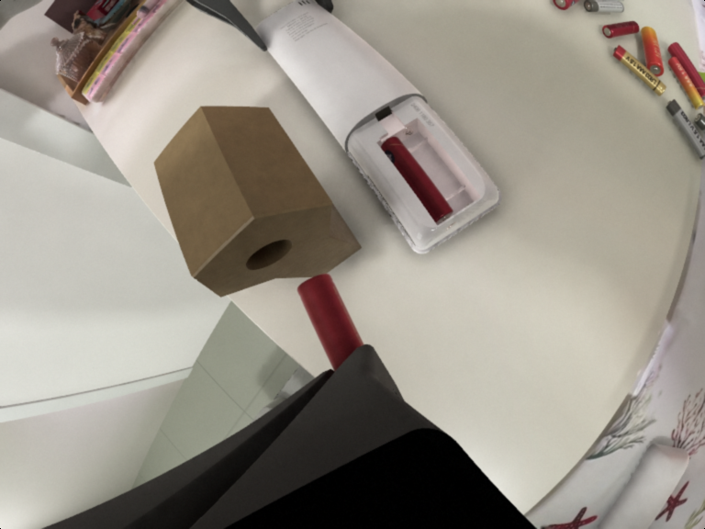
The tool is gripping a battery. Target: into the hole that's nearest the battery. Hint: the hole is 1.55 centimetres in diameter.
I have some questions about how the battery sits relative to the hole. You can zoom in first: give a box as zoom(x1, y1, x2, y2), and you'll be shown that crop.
zoom(200, 170, 440, 410)
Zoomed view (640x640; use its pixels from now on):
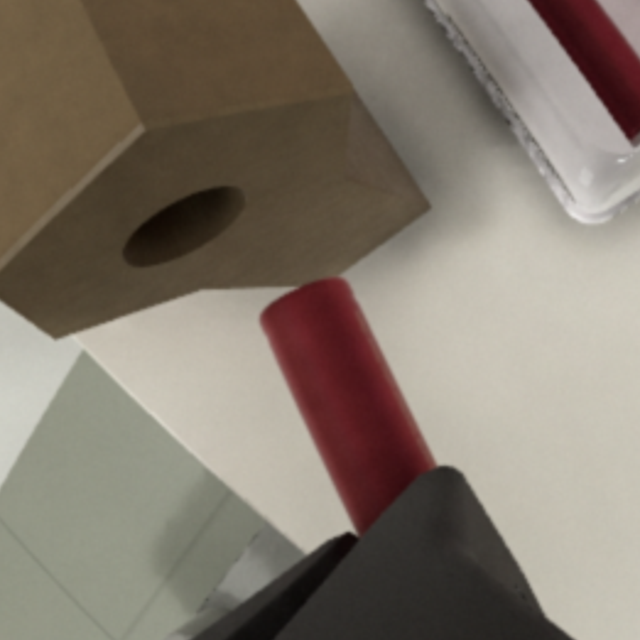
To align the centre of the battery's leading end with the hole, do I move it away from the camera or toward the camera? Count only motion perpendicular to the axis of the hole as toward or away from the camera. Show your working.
Leading end at x=300, y=295, hole at x=185, y=228
Gap along the axis ≈ 13.5 mm
Pushed straight in, it lands at x=239, y=188
Its miss has a component of 8.0 px toward the camera
Scale that way ≈ 3.42 px/mm
Offset = 8.0 / 3.42 = 2.3 mm
Answer: away
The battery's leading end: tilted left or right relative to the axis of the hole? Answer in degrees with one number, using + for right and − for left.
6
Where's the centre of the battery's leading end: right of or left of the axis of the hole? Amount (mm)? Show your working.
Leading end at x=300, y=295, hole at x=185, y=228
Gap along the axis ≈ 13.5 mm
Pushed straight in, it lands at x=239, y=188
Its miss has a component of 66.0 px right
Scale that way ≈ 9.2 px/mm
Offset = 66.0 / 9.2 = 7.2 mm
Answer: 7.2 mm right
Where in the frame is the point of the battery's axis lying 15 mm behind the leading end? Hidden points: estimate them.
x=363, y=428
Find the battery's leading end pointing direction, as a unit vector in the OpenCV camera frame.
[-0.43, -0.87, 0.22]
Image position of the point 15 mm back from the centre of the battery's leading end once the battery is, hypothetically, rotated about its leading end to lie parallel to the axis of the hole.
x=376, y=421
